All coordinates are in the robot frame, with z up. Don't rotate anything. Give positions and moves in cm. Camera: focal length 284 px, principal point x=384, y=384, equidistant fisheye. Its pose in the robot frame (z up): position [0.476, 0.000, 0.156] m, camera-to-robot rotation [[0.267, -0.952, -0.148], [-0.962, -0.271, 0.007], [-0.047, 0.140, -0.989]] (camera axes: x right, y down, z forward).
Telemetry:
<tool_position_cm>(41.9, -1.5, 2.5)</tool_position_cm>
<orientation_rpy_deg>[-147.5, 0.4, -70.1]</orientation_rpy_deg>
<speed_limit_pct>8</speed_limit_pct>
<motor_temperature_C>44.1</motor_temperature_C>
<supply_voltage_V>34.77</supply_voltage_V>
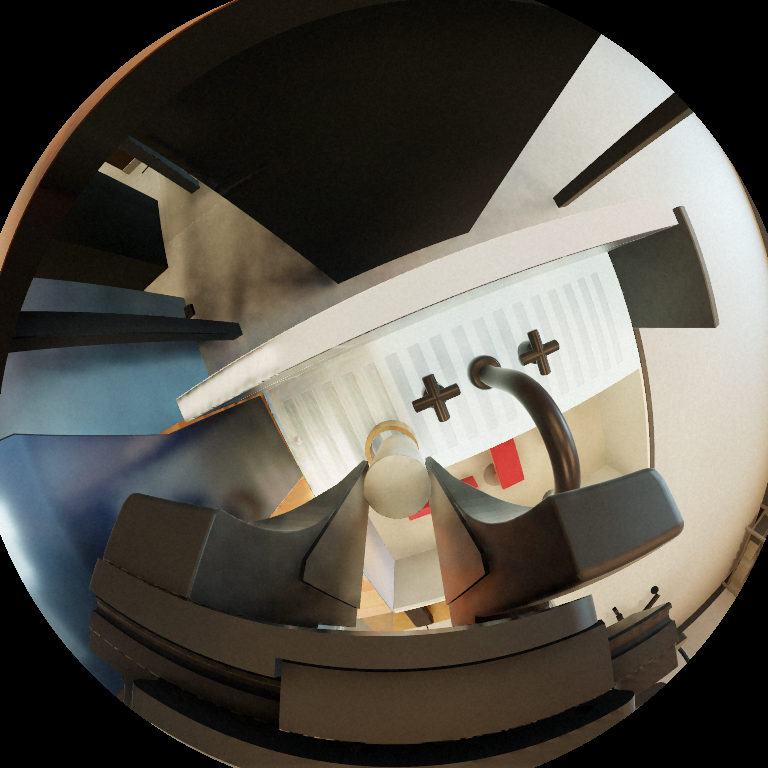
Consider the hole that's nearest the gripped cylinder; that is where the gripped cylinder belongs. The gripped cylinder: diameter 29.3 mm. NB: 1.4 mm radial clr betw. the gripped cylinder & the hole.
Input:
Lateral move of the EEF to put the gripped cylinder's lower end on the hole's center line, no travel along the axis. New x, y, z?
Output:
(41.8, -1.0, 2.5)
